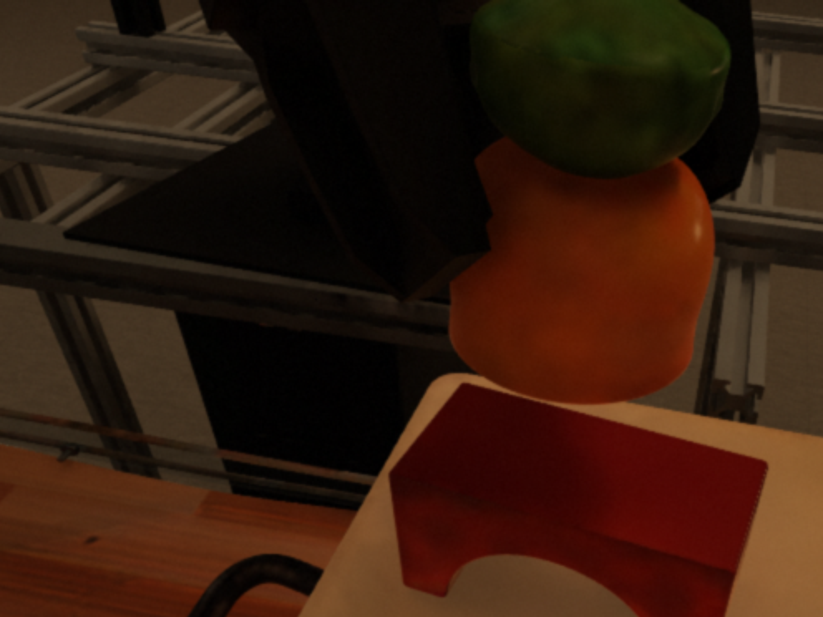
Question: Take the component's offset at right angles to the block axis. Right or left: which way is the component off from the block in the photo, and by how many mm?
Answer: Left, 3 mm
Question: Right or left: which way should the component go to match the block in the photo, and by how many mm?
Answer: Right, 3 mm
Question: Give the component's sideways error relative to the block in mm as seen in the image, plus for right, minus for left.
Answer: -3 mm
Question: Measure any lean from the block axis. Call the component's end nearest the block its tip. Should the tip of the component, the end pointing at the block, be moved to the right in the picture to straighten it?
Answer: Yes
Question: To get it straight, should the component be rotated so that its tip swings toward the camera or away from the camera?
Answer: Away from the camera
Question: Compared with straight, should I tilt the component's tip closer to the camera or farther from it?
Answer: Farther from the camera.
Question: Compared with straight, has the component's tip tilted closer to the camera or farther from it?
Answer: Closer to the camera.
